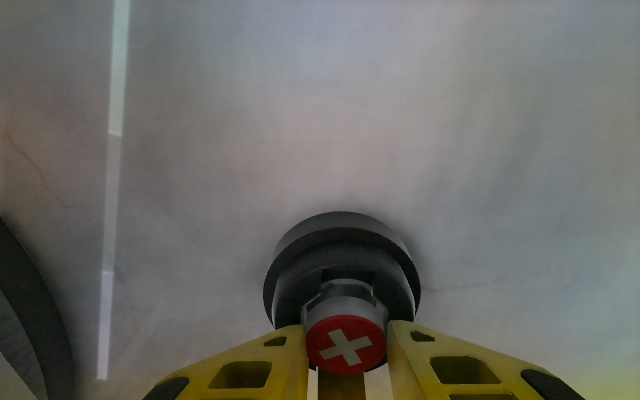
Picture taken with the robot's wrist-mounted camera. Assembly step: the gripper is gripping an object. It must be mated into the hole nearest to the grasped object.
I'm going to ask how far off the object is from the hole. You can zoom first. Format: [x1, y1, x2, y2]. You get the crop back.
[260, 200, 460, 400]
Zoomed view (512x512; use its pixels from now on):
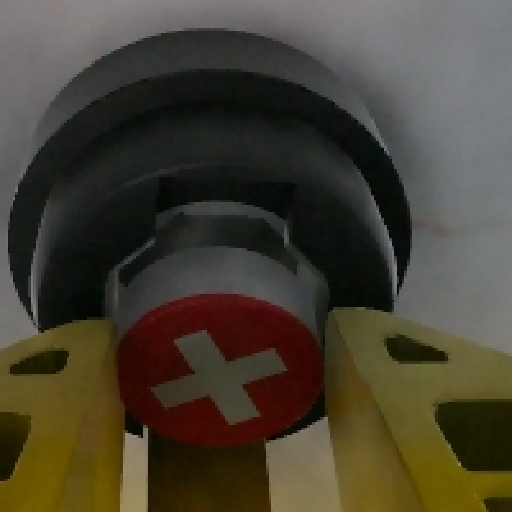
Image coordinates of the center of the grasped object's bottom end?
(215, 319)
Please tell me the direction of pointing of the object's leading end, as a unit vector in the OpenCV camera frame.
[0.02, -0.45, 0.89]
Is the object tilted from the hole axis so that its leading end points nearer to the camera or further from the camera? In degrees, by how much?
nearer, 6.1 degrees
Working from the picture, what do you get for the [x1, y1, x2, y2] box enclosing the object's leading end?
[117, 244, 313, 386]
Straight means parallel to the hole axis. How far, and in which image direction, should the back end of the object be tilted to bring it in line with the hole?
1.7° to the right
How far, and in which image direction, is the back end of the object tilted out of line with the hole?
1.7° to the left
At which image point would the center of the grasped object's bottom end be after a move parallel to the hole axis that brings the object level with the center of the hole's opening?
(213, 301)
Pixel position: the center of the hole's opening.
(215, 304)
